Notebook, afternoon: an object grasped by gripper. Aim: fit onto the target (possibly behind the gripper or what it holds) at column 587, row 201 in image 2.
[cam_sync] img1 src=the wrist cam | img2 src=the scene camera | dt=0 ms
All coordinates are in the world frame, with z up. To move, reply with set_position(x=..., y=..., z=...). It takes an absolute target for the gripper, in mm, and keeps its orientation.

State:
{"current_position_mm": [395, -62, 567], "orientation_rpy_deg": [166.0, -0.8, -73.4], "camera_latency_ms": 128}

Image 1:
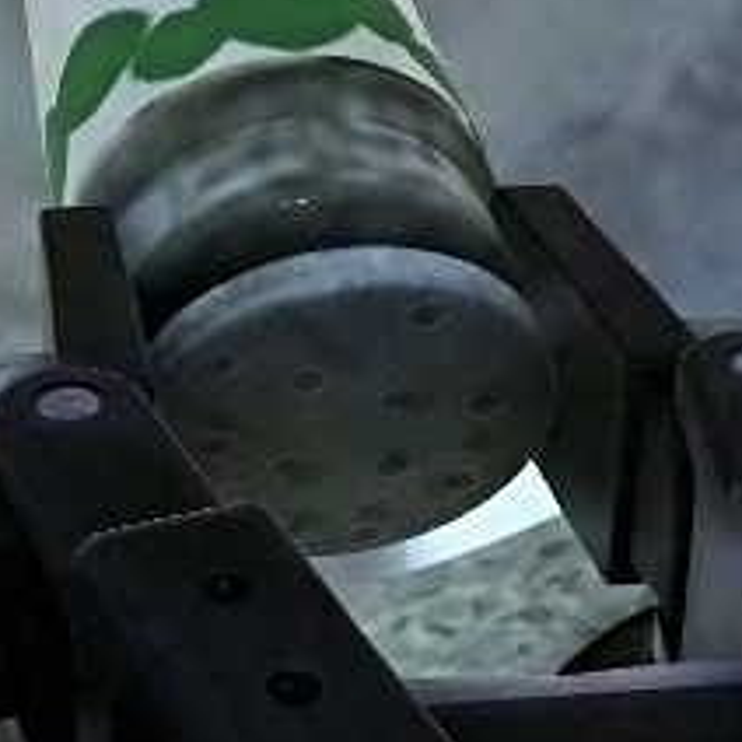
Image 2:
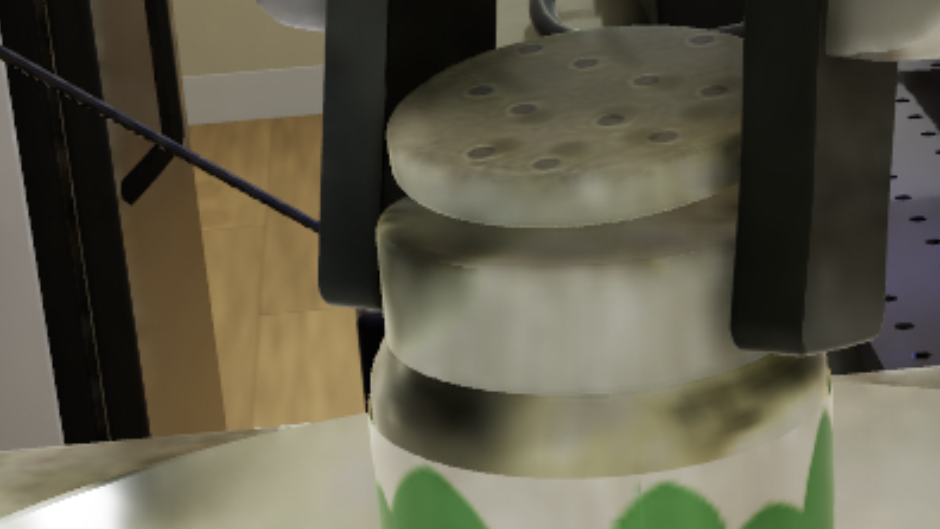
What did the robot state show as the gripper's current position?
[395, -62, 567]

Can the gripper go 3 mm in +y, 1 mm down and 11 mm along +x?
set_position(x=406, y=-59, z=566)

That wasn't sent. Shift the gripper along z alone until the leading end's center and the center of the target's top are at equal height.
set_position(x=395, y=-62, z=562)
